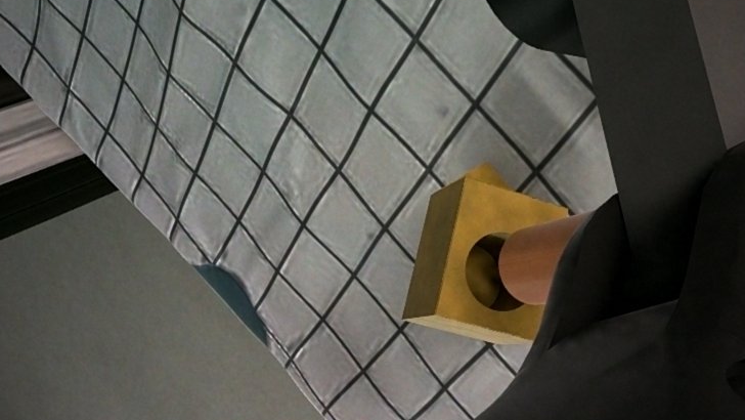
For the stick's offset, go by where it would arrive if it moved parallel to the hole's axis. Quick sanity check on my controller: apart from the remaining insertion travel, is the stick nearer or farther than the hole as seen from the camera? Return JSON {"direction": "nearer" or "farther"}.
{"direction": "farther"}
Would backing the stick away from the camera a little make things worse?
Yes
